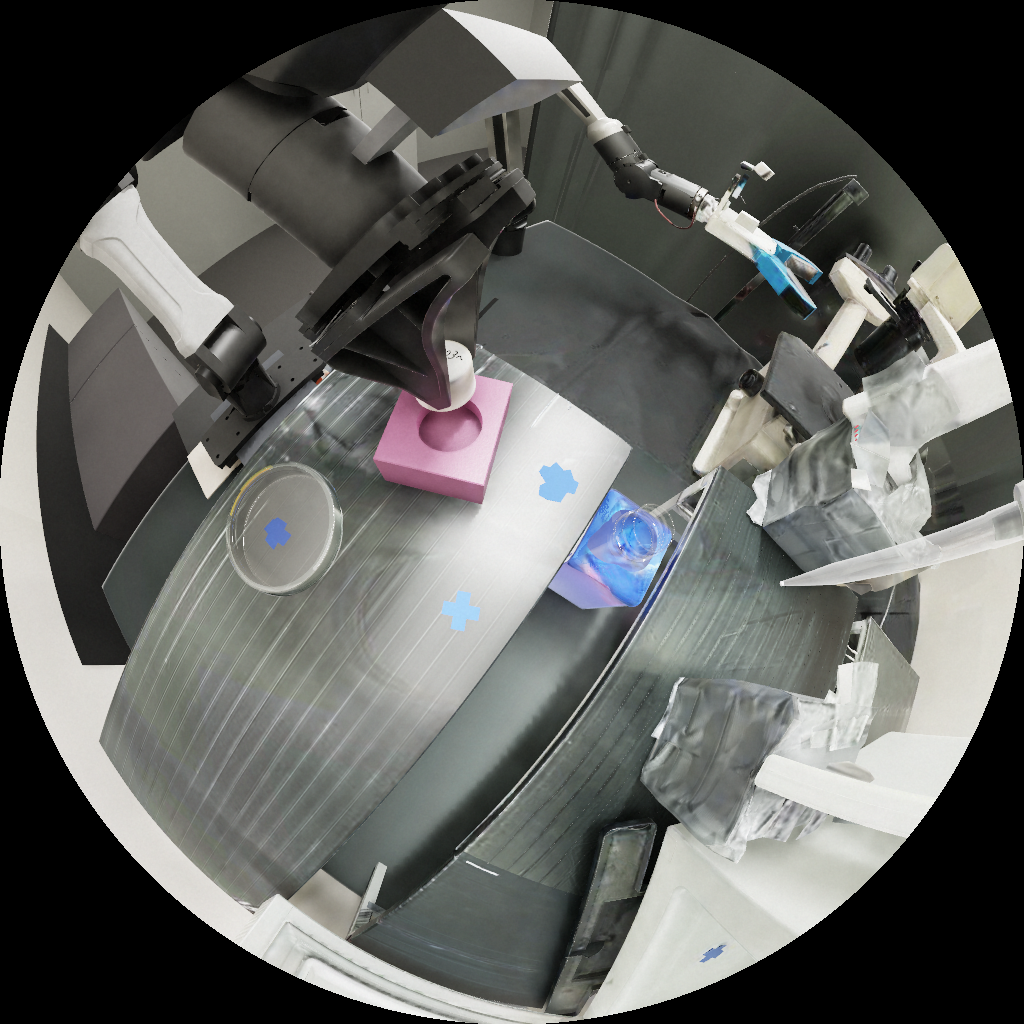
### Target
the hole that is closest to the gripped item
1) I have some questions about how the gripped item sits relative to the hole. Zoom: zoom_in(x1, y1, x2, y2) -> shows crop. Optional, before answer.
zoom_in(350, 290, 560, 500)
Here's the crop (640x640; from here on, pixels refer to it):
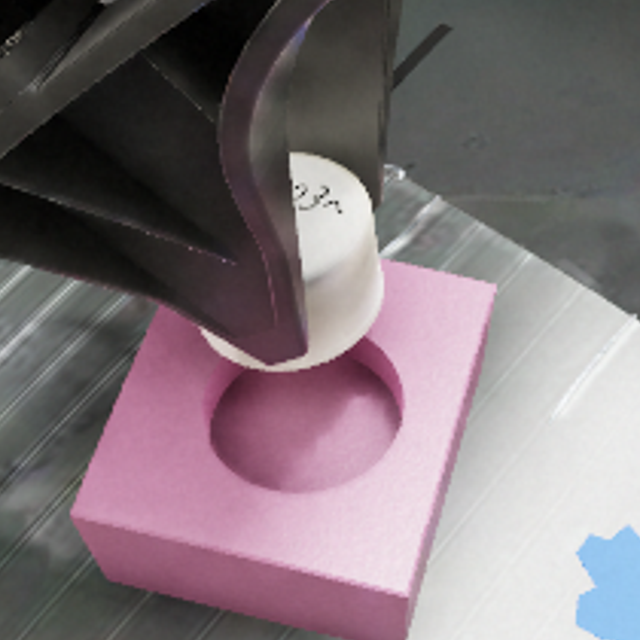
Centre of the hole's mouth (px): [302, 402]
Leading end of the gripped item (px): [289, 295]
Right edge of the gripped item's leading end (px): [383, 281]
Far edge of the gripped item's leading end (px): [283, 227]
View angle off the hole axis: 31 degrees
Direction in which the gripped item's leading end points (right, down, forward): [-0.03, 0.31, 0.95]
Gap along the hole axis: 6.8 mm
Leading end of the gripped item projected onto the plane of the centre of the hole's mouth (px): [291, 313]

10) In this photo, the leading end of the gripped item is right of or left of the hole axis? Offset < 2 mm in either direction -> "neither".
neither

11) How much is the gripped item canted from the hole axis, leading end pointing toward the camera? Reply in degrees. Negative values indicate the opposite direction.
2

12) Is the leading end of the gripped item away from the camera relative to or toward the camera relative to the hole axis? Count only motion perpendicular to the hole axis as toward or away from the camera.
Away

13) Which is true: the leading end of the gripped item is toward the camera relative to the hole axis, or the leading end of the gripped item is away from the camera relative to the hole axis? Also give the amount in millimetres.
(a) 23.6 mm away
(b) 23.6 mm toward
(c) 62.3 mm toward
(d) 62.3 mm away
a

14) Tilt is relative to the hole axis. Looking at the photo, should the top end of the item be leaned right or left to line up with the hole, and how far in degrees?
Right, 4°
